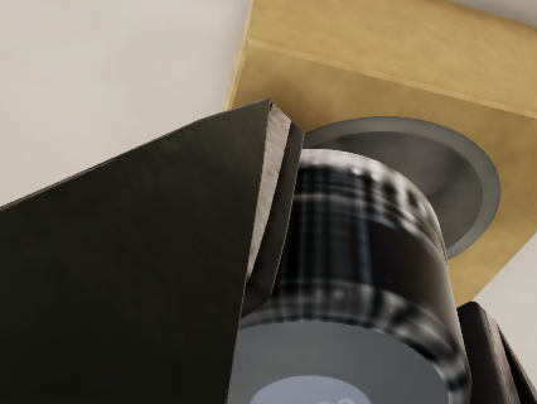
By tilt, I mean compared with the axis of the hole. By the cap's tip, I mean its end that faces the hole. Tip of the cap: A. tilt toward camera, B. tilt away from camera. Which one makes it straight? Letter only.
A
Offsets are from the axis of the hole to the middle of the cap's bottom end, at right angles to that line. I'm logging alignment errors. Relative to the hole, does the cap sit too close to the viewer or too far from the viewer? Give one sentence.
It sits too close to the viewer.
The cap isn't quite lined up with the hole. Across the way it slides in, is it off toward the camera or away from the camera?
toward
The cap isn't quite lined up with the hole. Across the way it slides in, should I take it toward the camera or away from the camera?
away
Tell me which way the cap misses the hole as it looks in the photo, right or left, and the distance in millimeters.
Left, 8.5 millimeters
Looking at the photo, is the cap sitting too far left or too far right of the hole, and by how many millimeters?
Too far left, 8.5 mm
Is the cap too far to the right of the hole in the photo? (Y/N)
N
